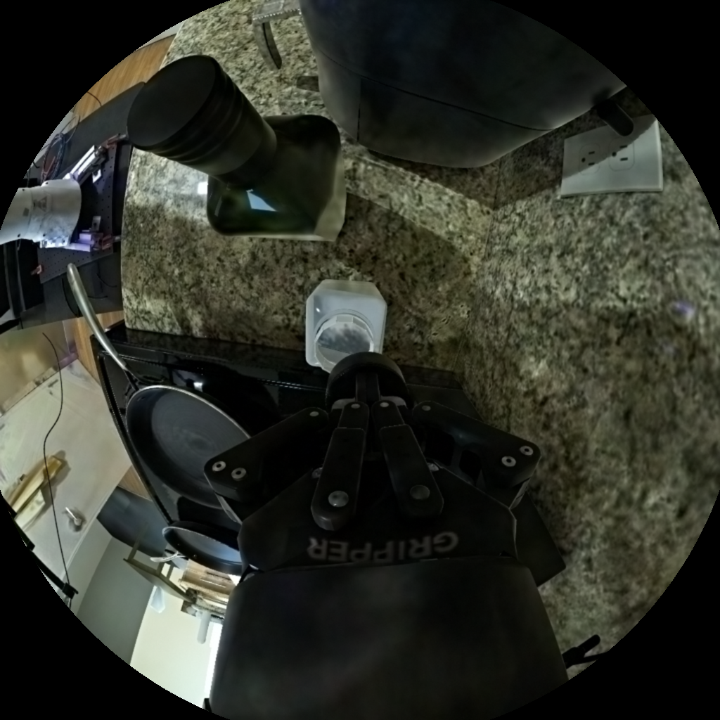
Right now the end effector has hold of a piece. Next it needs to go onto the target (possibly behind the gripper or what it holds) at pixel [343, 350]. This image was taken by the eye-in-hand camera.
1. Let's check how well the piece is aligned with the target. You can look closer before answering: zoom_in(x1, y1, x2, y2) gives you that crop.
zoom_in(290, 290, 450, 450)
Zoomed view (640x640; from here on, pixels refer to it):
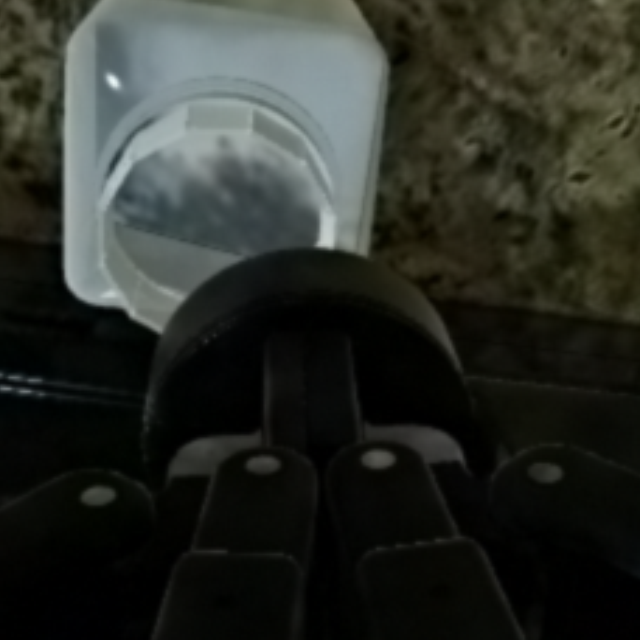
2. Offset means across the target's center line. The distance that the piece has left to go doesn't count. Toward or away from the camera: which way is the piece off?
Away from the camera
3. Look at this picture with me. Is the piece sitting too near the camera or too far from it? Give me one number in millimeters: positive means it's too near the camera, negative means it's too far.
-15.1 mm
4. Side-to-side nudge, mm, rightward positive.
-15.7 mm
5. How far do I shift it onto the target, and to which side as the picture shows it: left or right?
15.7 mm to the left
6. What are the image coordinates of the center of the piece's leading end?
[303, 386]
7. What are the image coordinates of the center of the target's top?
[215, 242]
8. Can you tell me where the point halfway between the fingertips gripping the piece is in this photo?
[310, 389]
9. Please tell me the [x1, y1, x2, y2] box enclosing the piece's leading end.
[149, 245, 452, 509]
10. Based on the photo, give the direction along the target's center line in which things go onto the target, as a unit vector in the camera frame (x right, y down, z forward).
[-0.03, -0.42, 0.91]
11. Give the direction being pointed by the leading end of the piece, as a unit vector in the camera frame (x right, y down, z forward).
[-0.05, -0.42, 0.91]
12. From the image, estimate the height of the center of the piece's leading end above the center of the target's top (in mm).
32.6 mm
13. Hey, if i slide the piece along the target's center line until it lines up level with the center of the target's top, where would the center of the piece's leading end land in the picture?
[294, 307]
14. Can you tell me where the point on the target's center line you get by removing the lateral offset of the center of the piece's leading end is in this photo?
[211, 314]
